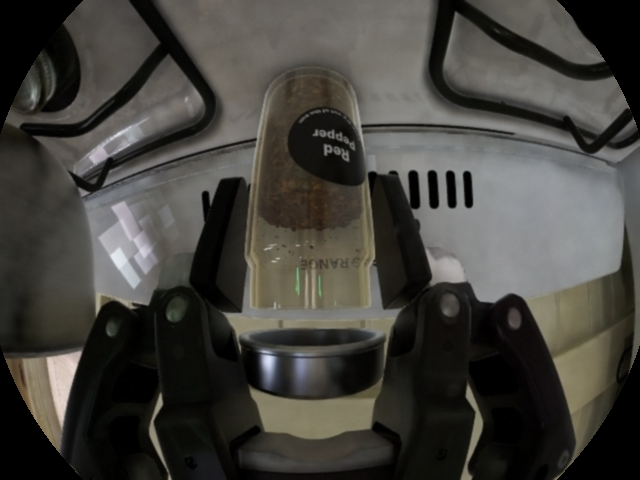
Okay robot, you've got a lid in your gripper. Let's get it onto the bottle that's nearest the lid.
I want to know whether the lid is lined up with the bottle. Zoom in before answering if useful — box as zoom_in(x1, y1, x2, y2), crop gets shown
zoom_in(170, 240, 410, 480)
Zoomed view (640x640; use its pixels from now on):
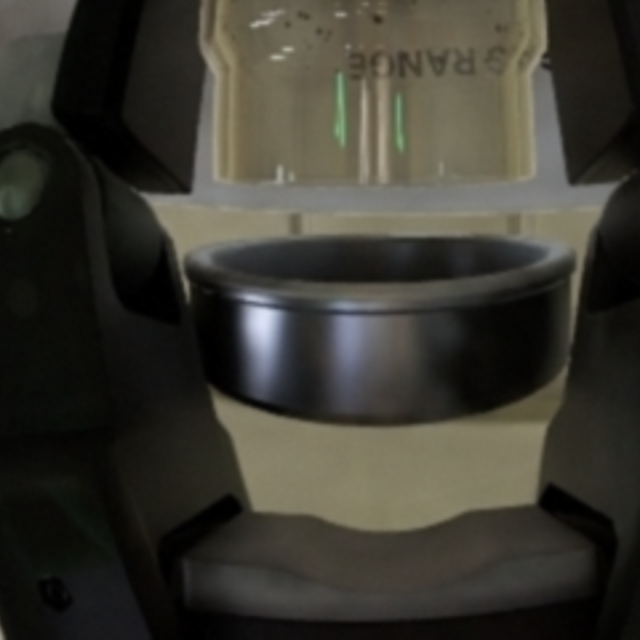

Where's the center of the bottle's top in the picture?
(374, 181)

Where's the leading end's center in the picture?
(379, 251)

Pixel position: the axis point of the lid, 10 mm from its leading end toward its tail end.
(381, 331)

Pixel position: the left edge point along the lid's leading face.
(190, 247)

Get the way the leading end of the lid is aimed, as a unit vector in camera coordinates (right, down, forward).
[-0.02, -0.96, 0.27]

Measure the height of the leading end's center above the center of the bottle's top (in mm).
8.4 mm

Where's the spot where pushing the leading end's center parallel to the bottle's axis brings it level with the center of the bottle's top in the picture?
(378, 182)

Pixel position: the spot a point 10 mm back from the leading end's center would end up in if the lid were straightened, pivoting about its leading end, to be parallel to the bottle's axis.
(380, 331)

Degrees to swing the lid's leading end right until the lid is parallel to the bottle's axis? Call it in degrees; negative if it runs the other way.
0

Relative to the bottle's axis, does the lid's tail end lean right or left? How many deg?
0°

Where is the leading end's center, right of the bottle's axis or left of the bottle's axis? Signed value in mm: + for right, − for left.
0.5

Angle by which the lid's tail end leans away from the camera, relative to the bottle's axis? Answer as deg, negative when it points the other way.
-1

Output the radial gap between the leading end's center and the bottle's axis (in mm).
2.0 mm
